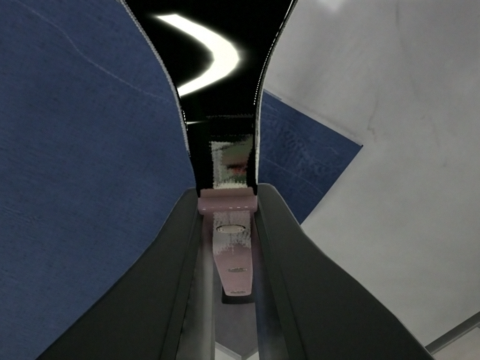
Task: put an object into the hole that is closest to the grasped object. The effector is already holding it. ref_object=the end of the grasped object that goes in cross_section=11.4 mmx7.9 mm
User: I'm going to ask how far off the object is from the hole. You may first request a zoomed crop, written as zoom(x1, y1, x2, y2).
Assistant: zoom(160, 240, 260, 340)
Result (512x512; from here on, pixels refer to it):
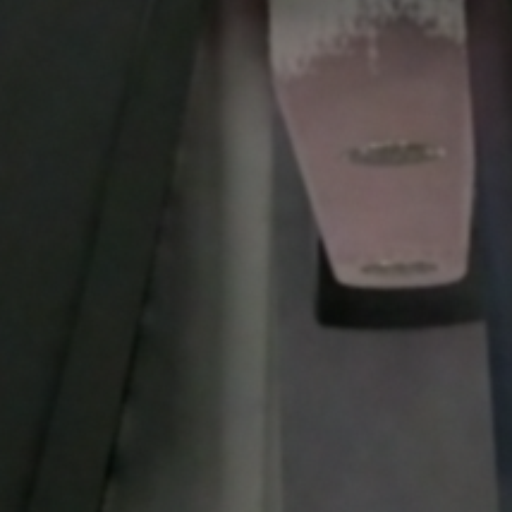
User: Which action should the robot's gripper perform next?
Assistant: Tilt the object's tail end 6° toward the top of the picture, pivoting on its leading end. Then guide it straight in.
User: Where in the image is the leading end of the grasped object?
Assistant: (400, 245)
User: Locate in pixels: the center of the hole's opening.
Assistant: (402, 256)
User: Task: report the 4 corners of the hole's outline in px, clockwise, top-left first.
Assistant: (310, 189), (489, 182), (497, 325), (313, 333)
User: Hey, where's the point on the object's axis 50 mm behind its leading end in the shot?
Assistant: (385, 122)
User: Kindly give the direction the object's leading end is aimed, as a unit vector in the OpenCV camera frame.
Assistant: [0.02, 0.40, 0.92]
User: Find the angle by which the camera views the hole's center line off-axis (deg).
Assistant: 15°
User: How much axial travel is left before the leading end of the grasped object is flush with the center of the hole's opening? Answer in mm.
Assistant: Unclear when looking along the axis: roughly 0 to 15 mm. A side view would settle it.
